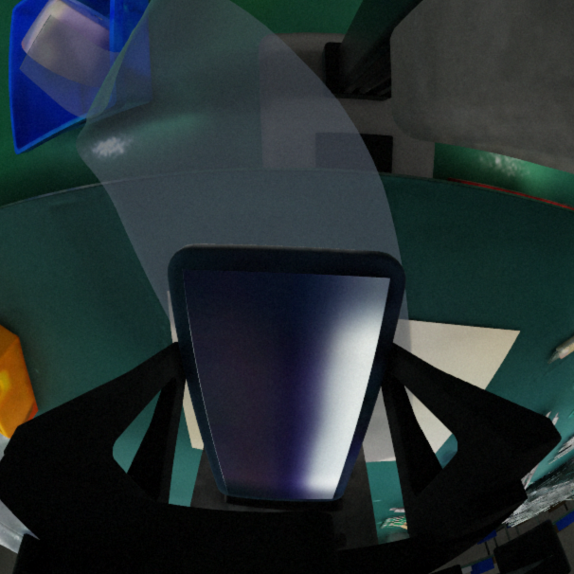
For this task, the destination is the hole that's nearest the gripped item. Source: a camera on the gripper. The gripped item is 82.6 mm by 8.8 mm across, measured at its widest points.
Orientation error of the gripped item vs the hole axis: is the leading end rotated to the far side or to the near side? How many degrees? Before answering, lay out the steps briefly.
Leading end at x=280, y=496
50 mm back along its center line: x=280, y=460
If it were straight, that would be at x=292, y=466
The difference has a component of 1.4 px to the far side
At about 1.52 px/mm, that's 1.4 / 1.52 = 0.9 mm
Its rear end leans asin(0.9 / 50) = 1° that way, so its leading end points to the near side
So: 1° to the near side
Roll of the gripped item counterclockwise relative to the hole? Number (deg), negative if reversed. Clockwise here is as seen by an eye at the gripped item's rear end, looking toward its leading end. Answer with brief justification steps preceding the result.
Across its leading end, its midline runs from x=227, y=492 to x=333, y=497
Matched to the hole, that would run from x=227, y=492 to x=333, y=496
So it's rolled about 1° clockwise
So: -1
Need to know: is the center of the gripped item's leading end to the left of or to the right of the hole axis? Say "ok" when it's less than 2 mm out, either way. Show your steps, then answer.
Leading end at x=280, y=496, hole at x=285, y=502
Gap along the axis ≈ 12.1 mm
Pushed straight in, it lands at x=278, y=502
Its miss has a component of 6.7 px left
Scale that way ≈ 1.4 px/mm
Offset = 6.7 / 1.4 = 4.8 mm
So: Left
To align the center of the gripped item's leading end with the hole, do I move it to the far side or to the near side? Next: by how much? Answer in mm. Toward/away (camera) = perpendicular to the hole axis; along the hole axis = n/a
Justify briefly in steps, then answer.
Leading end at x=280, y=496, hole at x=285, y=502
Gap along the axis ≈ 12.1 mm
Pushed straight in, it lands at x=278, y=502
Its miss has a component of 2.1 px to the near side
Scale that way ≈ 1.22 px/mm
Offset = 2.1 / 1.22 = 1.7 mm
So: 1.7 mm to the far side
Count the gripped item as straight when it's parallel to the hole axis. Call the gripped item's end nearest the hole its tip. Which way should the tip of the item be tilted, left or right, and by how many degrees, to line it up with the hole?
Left, 8 degrees
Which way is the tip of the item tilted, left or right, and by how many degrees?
Right, 8 degrees
